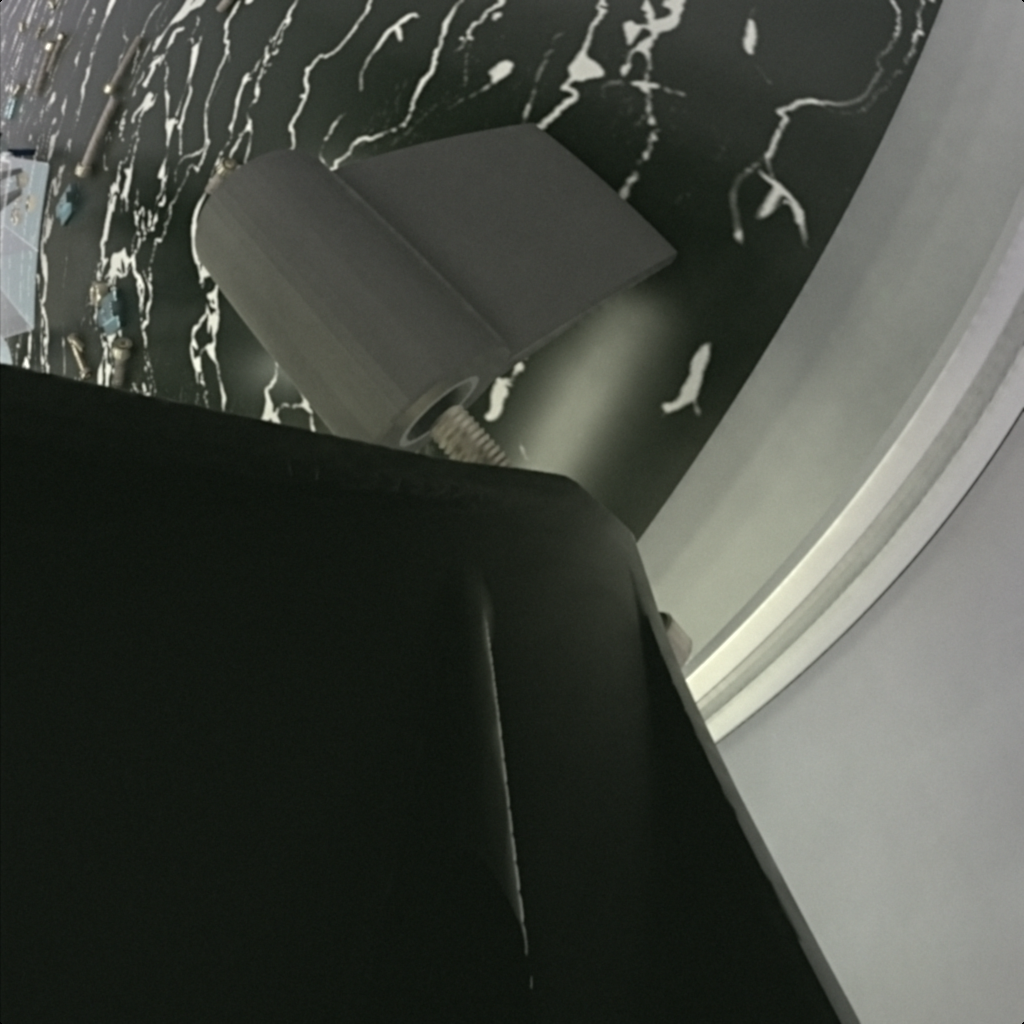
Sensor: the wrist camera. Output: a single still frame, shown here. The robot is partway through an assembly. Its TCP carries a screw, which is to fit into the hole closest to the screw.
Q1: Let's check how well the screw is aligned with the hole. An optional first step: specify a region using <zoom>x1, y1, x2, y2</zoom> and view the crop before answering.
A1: <zoom>380, 350, 520, 490</zoom>
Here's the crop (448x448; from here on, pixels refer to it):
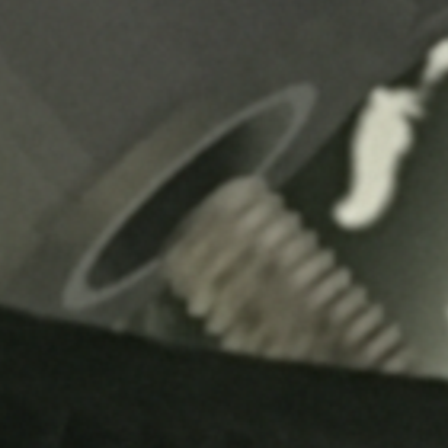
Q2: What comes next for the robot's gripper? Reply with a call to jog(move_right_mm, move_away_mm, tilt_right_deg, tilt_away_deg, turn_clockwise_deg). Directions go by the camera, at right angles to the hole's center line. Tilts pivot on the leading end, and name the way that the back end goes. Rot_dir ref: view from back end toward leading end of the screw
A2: jog(0.2, 1.5, -1, -1, 0)
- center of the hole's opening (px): (190, 198)
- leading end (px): (201, 217)
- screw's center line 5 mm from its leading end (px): (282, 306)
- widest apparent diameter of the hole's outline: 277 px
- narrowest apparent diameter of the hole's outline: 58 px
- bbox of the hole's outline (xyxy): [83, 102, 295, 291]
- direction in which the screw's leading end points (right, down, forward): [-0.67, -0.74, -0.05]
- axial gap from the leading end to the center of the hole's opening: 1.2 mm
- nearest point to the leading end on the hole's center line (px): (209, 220)
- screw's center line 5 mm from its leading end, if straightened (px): (281, 307)
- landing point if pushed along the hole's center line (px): (182, 195)
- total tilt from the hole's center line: 1 degree
